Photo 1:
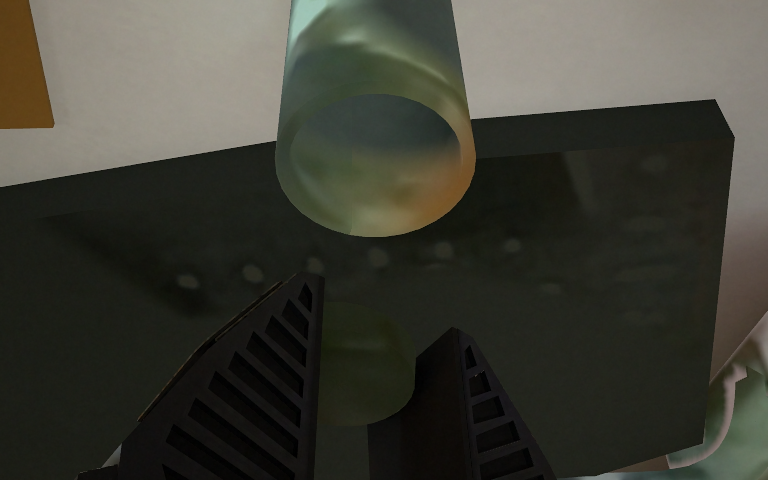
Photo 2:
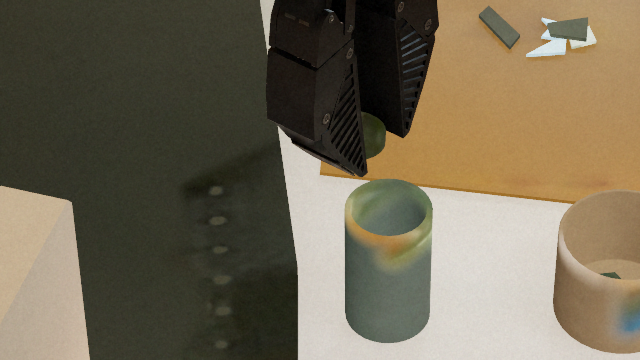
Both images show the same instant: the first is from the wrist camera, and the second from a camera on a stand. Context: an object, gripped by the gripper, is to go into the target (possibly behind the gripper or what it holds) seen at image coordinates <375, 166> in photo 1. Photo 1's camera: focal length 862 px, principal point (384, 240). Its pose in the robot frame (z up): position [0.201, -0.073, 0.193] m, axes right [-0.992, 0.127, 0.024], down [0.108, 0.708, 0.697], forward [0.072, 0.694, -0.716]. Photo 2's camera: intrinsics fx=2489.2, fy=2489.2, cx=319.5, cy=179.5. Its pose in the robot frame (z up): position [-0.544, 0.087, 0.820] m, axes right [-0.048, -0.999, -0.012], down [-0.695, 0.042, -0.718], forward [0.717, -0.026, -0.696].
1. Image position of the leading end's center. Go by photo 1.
(341, 351)
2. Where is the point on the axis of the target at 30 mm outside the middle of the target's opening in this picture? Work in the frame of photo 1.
(378, 282)
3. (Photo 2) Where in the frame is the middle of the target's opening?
(388, 208)
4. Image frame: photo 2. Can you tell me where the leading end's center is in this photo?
(354, 141)
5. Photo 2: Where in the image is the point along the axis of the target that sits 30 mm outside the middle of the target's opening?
(389, 158)
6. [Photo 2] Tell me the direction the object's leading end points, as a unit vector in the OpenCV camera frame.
[-0.02, 0.77, 0.63]
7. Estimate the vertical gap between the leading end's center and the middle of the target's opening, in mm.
32.2
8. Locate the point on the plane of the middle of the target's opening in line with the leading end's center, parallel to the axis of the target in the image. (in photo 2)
(354, 196)
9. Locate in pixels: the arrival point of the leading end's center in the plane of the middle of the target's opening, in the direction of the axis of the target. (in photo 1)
(343, 224)
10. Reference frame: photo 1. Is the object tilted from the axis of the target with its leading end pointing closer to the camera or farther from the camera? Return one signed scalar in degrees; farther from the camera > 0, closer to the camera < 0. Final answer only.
1
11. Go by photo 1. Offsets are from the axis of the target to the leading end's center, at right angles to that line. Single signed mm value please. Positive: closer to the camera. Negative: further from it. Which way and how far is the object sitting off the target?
-15.1
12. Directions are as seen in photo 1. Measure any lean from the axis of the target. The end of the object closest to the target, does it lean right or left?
It leans right.
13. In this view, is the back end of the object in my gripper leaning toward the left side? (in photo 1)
Yes
